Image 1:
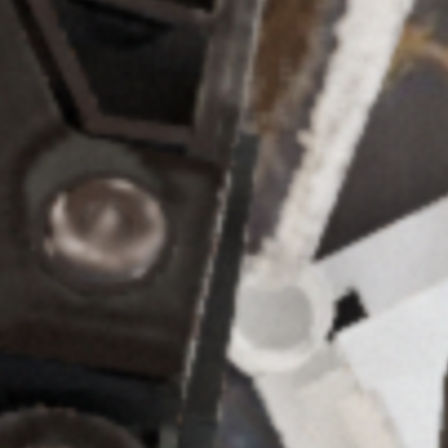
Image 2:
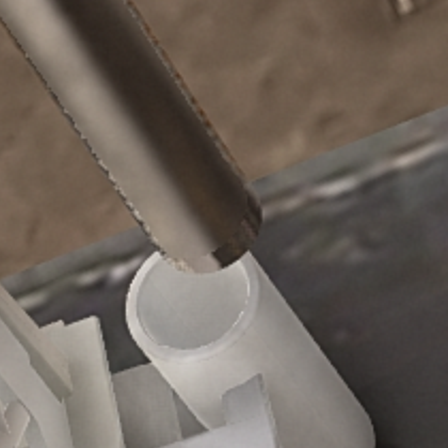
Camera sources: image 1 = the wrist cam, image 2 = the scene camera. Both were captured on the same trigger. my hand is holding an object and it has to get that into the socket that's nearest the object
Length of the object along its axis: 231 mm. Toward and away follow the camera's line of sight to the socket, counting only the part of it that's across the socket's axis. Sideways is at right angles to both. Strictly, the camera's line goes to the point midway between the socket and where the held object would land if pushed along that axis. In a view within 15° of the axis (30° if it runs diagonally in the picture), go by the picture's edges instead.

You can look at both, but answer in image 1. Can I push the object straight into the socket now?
Not yet. Tilt the object's upper end 2.1° down in the image, pivoting on its leading end. Move the object 0.2 cm right and 0.9 cm down in the image. Then slide it straight in.
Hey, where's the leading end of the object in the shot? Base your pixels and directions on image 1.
[268, 244]
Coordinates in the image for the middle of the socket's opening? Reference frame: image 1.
[278, 306]
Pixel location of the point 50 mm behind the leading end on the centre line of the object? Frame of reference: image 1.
[280, 190]
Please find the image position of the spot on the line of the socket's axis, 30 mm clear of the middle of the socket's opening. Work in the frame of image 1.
[285, 290]
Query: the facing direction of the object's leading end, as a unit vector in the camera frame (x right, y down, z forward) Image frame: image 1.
[-0.02, 0.19, 0.98]
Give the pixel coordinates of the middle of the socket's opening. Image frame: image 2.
[192, 296]
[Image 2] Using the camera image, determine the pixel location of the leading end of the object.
[207, 222]
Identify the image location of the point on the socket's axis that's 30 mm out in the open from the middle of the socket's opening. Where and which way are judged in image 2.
[116, 197]
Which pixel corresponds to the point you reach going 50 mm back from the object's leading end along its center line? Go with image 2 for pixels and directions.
[88, 45]
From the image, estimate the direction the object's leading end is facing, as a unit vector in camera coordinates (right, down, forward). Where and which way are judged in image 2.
[0.32, 0.45, 0.83]
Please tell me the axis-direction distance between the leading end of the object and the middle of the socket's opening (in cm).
1.9 cm
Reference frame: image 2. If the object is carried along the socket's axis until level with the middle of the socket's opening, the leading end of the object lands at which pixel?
[254, 285]
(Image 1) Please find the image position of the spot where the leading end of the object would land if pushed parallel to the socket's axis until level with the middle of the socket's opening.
[264, 257]
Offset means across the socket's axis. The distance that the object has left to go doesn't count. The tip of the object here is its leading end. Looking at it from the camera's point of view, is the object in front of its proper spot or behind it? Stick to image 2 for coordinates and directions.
front
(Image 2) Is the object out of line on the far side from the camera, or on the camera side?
On the camera side, 5 mm.
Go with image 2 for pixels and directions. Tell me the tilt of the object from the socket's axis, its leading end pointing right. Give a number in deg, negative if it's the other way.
-1.2
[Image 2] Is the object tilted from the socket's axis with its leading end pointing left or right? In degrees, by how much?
left, 1.2°
